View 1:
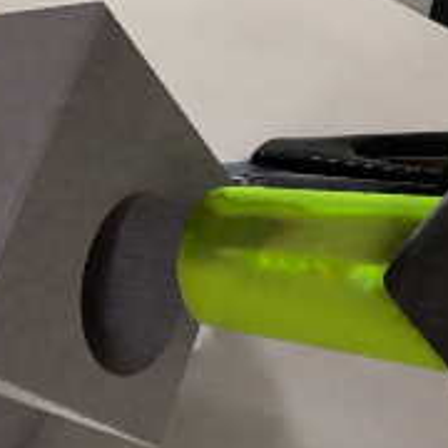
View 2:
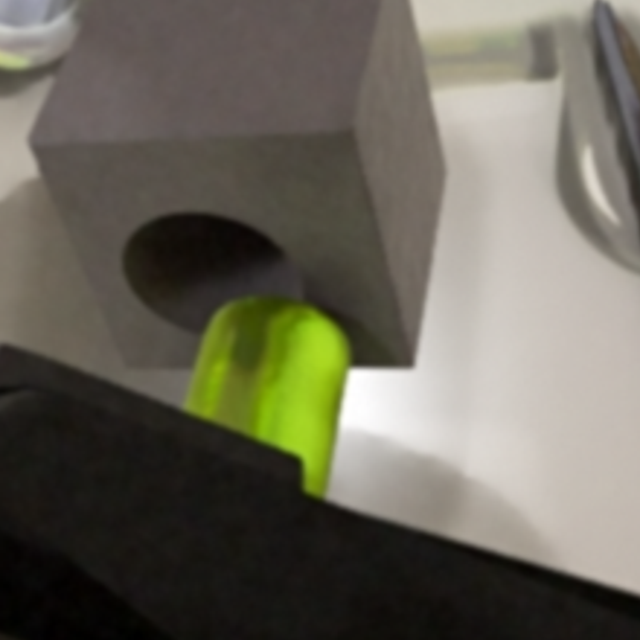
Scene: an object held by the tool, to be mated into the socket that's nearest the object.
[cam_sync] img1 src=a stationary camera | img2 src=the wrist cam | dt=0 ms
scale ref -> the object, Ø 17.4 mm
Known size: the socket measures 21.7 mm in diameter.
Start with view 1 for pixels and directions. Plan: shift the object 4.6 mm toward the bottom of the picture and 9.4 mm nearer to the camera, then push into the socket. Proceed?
Yes. It's already straight, so go ahead.
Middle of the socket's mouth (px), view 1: x=141, y=283
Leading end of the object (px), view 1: x=209, y=255
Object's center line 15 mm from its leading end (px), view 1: x=328, y=270
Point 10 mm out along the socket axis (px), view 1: x=217, y=297
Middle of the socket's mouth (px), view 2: x=211, y=278
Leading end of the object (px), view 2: x=280, y=339
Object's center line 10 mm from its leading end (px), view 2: x=264, y=406
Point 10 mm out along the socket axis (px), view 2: x=191, y=342
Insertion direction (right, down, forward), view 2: [0.20, -0.65, 0.73]
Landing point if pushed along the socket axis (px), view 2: x=285, y=319
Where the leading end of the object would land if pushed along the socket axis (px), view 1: x=187, y=252

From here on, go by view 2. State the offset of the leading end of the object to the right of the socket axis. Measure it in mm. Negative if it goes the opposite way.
9.8
